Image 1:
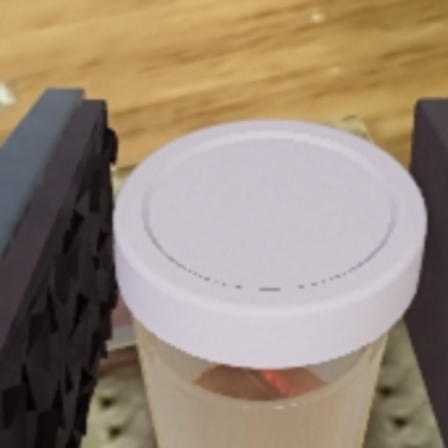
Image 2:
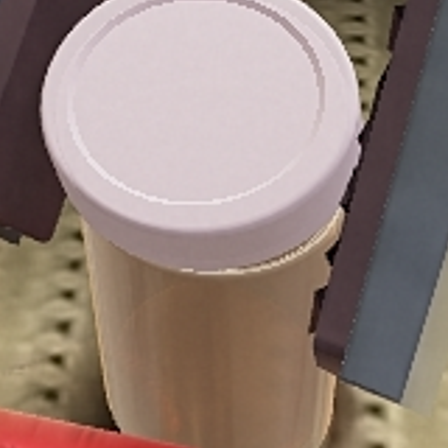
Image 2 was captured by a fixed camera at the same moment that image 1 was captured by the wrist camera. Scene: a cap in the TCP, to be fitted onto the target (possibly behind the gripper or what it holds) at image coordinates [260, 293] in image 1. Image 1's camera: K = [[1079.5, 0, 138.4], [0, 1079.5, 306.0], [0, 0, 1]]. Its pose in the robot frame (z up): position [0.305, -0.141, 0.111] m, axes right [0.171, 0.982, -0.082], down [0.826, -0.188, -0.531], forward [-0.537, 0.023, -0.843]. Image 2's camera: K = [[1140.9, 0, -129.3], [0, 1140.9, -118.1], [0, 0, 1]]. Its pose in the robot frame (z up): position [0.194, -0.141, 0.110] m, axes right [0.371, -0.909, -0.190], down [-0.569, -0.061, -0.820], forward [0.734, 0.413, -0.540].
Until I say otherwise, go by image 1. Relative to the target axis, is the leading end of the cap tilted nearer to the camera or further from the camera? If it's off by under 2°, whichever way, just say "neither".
nearer
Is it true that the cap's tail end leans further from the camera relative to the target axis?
yes
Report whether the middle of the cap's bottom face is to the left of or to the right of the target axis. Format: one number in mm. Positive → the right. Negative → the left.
0.3
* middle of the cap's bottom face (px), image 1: [265, 260]
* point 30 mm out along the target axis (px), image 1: [267, 14]
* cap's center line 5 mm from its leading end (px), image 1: [267, 211]
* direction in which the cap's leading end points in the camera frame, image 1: [0.06, 0.72, 0.69]
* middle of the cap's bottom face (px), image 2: [201, 130]
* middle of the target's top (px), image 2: [208, 168]
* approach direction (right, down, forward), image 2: [0.19, 0.82, 0.54]
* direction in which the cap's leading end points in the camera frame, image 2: [0.33, 0.67, 0.67]
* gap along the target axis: 4.4 mm
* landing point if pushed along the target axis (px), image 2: [203, 168]
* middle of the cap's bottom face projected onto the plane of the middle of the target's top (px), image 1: [264, 291]
